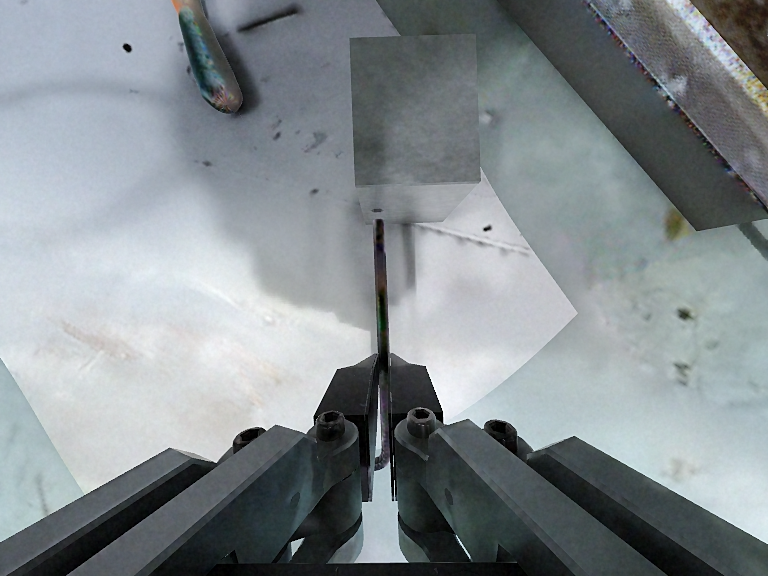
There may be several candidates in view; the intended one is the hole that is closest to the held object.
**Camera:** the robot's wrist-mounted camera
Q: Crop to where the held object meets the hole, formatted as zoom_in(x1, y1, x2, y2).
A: zoom_in(330, 200, 430, 300)
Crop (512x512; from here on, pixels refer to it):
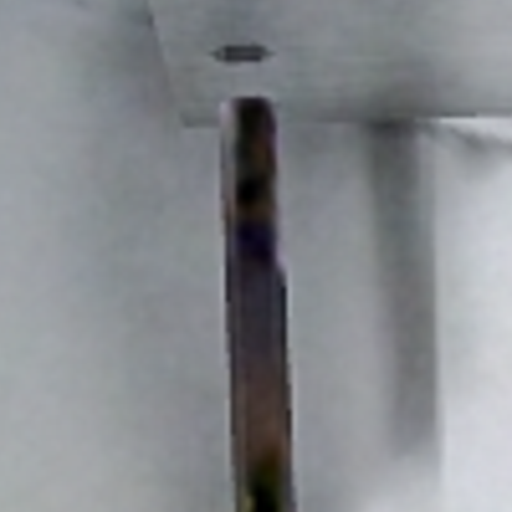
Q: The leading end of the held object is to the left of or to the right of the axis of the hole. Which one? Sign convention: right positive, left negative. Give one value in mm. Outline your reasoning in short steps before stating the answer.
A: Leading end at (248,104), hole at (242,54)
Gap along the axis ≈ 4.1 mm
Pushed straight in, it lands at (246,59)
Its miss has a component of 4.2 px right
Scale that way ≈ 11.18 px/mm
Offset = 4.2 / 11.18 = 0.4 mm
=> 0.4
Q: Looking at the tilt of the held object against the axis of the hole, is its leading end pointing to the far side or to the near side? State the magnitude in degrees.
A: 4° to the far side
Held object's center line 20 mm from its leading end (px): (256,324)
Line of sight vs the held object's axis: 71°
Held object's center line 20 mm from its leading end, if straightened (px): (256,326)
